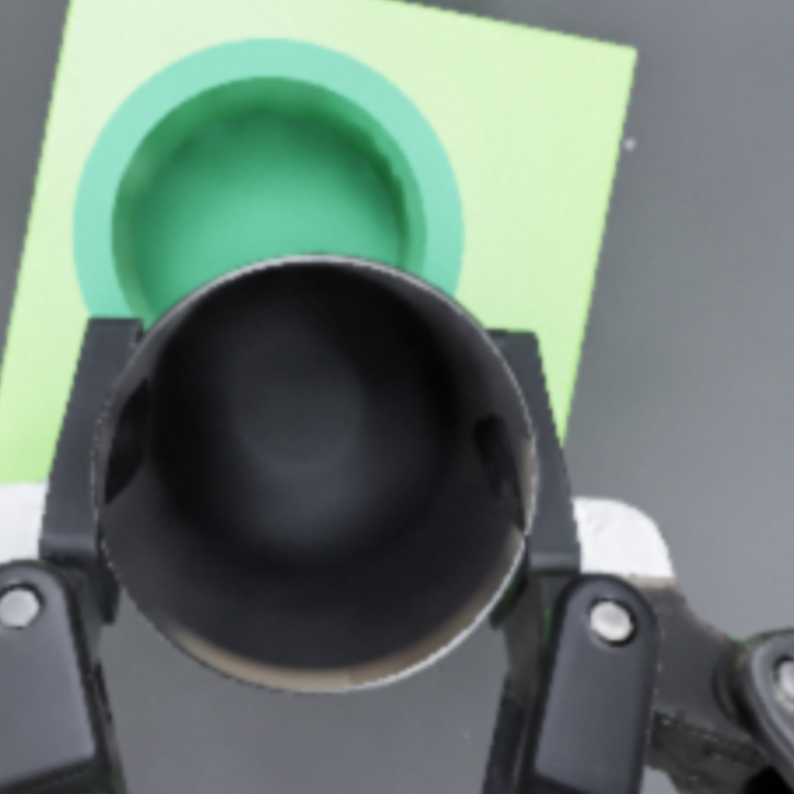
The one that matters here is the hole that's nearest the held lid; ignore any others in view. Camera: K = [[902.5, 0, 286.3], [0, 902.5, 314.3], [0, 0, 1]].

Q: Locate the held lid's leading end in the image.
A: (299, 402)
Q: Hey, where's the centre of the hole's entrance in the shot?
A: (269, 235)
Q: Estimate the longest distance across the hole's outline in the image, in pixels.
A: 317
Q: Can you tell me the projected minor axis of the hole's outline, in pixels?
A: 313
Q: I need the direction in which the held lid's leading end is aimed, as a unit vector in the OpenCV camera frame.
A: [-0.03, -0.07, 1.00]
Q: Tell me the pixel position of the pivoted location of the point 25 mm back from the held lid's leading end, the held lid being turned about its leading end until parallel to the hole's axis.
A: (307, 421)
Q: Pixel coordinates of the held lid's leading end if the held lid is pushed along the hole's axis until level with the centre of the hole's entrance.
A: (298, 400)
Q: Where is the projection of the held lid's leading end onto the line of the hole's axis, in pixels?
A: (270, 233)
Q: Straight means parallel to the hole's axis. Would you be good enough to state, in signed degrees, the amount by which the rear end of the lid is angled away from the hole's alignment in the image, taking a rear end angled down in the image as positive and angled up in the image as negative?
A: +3°
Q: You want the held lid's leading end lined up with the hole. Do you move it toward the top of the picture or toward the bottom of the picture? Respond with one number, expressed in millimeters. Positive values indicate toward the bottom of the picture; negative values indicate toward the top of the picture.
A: -29.8
